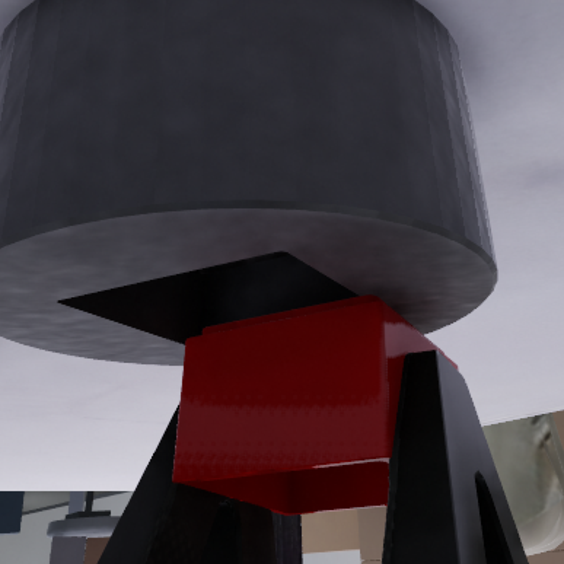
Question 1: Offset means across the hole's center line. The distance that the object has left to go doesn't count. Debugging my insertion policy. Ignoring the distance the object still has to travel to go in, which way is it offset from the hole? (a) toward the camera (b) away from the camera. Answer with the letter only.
b

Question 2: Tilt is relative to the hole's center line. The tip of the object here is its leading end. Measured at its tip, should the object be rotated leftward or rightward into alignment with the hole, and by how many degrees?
Leftward, 3°

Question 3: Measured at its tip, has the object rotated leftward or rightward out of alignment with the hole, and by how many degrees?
Rightward, 3°

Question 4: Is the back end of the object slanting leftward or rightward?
It slants leftward.

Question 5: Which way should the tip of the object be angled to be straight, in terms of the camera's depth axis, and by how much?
Toward the camera, 5°

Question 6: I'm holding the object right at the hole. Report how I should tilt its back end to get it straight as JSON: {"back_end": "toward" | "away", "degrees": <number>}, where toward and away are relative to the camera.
{"back_end": "away", "degrees": 5}

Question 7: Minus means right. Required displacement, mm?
13.5 mm

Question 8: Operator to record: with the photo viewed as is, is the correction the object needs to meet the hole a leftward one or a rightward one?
Leftward
